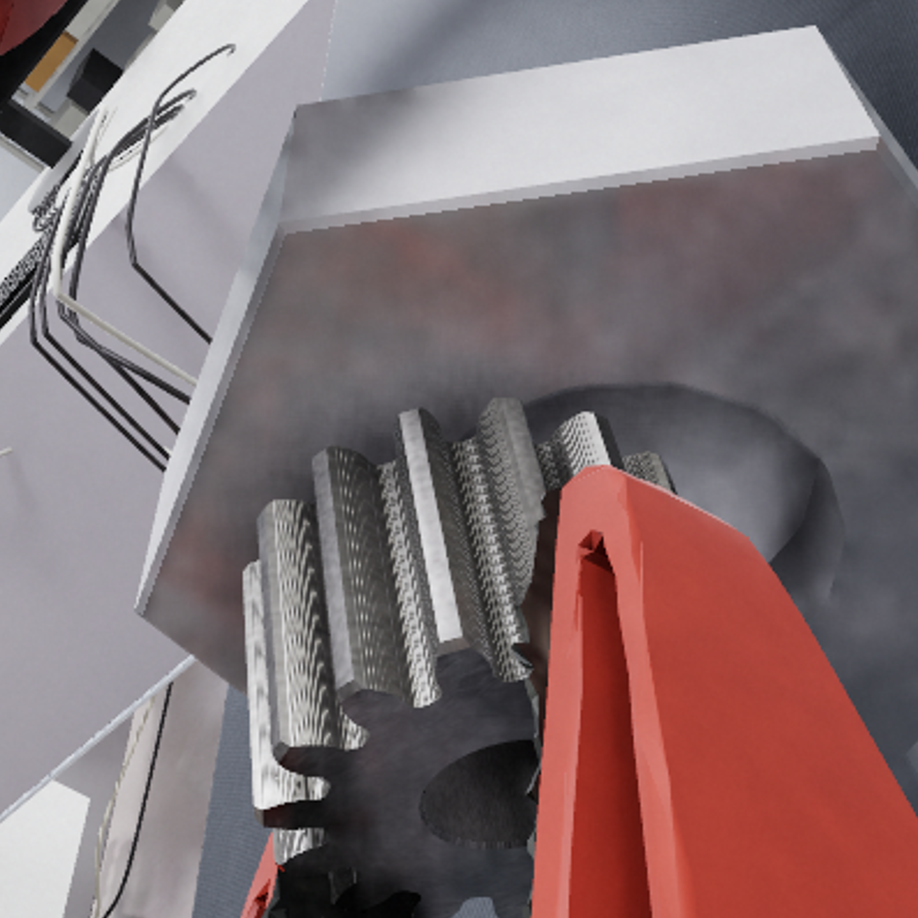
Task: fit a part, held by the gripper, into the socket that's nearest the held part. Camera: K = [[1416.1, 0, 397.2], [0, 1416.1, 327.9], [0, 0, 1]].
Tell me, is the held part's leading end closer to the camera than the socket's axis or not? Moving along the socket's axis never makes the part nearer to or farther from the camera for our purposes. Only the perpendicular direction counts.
yes

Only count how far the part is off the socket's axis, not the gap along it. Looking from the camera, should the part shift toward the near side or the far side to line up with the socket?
Far side

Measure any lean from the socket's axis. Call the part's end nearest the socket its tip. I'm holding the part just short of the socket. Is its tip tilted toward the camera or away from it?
Toward the camera.

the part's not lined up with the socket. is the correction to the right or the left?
to the right

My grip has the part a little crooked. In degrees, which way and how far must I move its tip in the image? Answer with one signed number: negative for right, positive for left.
-7°

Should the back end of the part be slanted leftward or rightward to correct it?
It should be slanted leftward.

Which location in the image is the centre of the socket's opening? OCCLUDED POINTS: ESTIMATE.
(616,560)

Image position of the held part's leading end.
(465,558)

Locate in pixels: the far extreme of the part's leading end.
(483,689)

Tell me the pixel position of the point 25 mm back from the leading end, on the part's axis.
(514,791)

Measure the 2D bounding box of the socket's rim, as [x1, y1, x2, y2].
[392, 382, 844, 708]

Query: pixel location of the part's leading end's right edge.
(683,518)

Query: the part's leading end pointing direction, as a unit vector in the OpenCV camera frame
[-0.12, -0.63, 0.77]

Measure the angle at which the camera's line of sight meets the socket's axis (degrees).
45°

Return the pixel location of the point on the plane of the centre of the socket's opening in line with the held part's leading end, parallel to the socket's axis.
(464,529)

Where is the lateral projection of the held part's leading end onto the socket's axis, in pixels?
(621,589)
